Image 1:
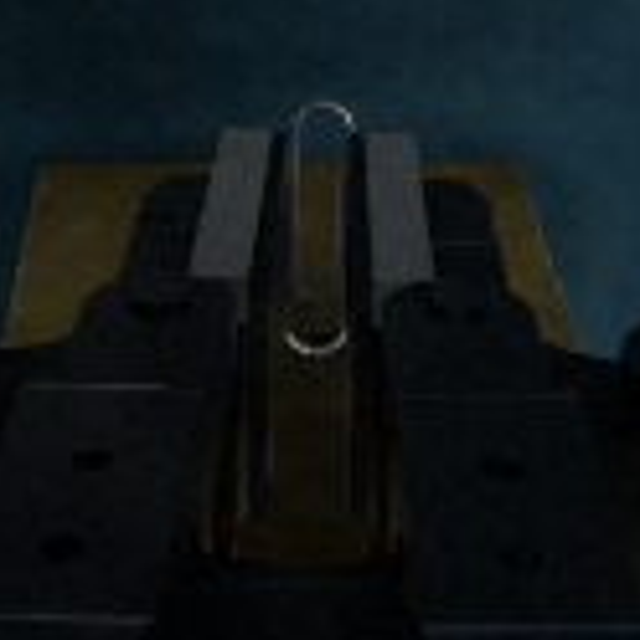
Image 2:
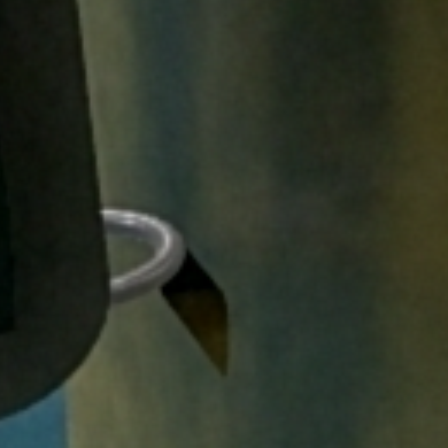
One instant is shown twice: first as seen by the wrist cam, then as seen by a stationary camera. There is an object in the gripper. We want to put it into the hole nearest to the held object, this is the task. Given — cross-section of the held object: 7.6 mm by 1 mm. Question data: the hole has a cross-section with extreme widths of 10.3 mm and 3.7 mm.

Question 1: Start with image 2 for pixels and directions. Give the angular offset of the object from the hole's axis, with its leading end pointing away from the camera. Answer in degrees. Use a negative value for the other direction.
-1
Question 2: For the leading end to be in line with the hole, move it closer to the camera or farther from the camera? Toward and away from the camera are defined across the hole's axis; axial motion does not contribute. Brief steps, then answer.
Image 2: leading end at [181, 238], hole at [191, 294]
Image 1: leading end at [316, 355], hole at [354, 343]
Let g be the gap along the axis, d the offset away from image 2's camera, and s the offset downward in image 2
s ≈ -2.3 mm
In image 2 it looks 0.1 mm out along the axis: 0.97 g + 0.23 d = 0.1
In image 1 it looks -4.0 mm across the axis (right is positive): 0.88 d - 0.48 s = -4.0
Solving: g = 1.5 mm, d = -5.8 mm
Answer: Farther
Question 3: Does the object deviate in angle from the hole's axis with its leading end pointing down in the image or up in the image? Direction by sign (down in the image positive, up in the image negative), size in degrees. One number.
-5
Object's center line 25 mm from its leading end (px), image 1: [318, 135]
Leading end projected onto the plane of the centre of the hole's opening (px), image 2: [223, 233]
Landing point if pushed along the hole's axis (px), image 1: [315, 367]
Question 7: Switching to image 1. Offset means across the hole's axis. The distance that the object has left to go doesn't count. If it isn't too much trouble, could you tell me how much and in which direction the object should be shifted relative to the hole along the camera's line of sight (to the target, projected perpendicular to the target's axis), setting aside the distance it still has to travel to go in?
4.7 mm away from the camera
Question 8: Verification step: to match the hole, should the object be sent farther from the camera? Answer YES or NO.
YES
